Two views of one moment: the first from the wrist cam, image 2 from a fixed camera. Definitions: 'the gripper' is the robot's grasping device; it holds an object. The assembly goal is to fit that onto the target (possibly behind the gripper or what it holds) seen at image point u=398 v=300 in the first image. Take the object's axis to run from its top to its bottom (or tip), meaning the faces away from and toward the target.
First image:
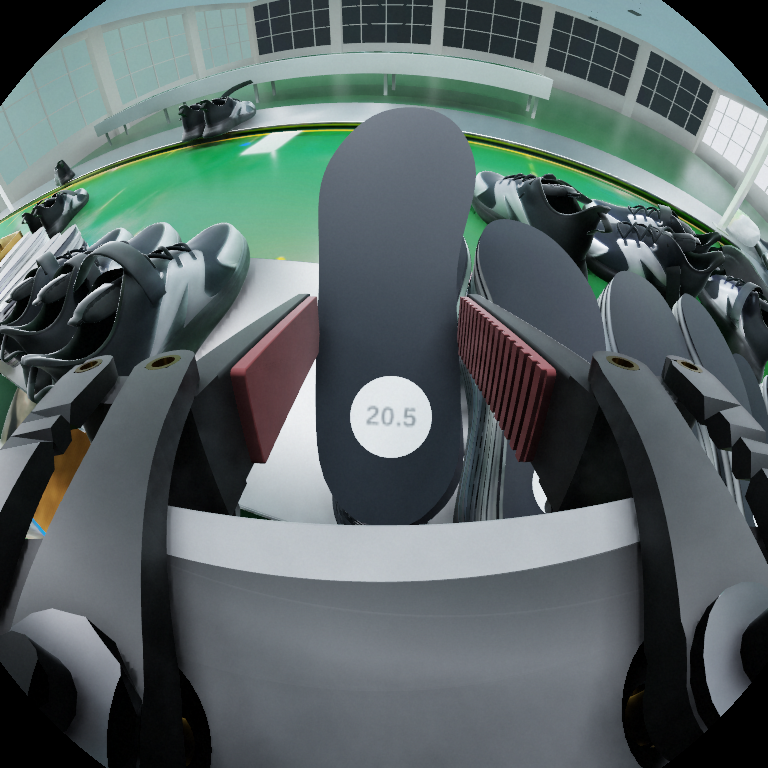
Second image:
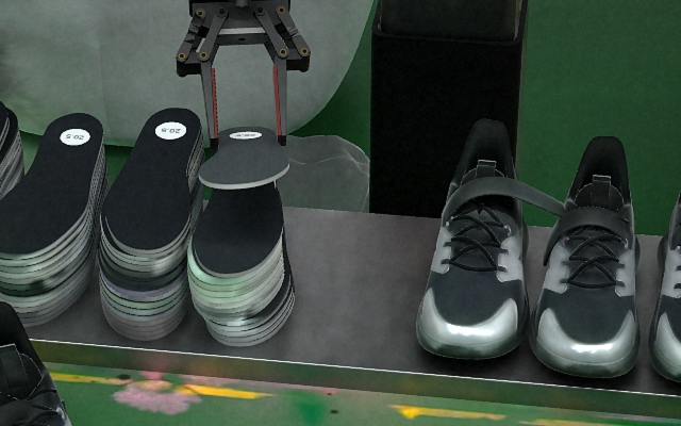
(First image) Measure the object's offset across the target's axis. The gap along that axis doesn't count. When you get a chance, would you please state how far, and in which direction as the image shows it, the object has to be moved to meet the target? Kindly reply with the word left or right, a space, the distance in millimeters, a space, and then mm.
right 6 mm

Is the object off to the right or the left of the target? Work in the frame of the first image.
It's off to the left.

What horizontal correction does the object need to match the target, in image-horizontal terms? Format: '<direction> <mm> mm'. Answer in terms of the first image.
right 6 mm

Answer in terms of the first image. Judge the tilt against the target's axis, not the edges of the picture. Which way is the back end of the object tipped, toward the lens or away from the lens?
Toward the lens

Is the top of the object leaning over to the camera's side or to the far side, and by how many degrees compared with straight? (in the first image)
To the camera's side, 19 degrees.

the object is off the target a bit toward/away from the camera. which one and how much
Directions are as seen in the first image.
toward, 5 mm

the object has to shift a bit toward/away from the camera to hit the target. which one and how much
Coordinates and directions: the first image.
away, 5 mm

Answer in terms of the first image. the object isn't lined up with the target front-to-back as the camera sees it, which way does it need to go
back, away from the camera
